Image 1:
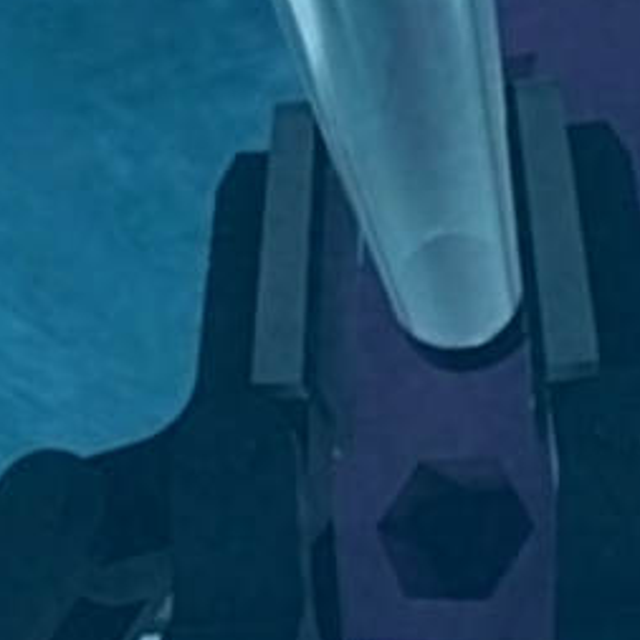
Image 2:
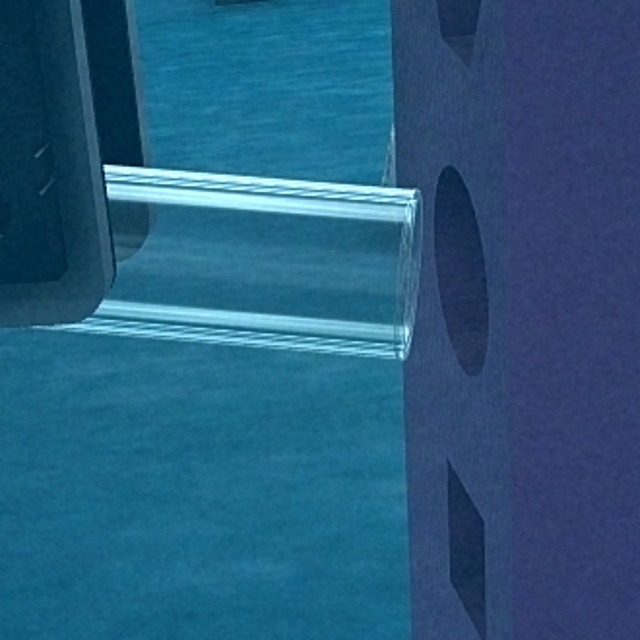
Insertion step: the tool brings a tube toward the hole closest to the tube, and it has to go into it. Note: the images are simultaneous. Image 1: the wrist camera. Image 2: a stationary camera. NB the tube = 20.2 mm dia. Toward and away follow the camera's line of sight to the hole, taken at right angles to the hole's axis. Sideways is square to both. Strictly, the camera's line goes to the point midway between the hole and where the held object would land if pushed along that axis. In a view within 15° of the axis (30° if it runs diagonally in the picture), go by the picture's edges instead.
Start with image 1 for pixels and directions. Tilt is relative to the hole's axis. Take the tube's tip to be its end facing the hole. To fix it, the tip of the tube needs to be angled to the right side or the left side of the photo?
It needs to be angled to the right side.

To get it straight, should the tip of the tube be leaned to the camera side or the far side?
Lean it 17° to the camera side.
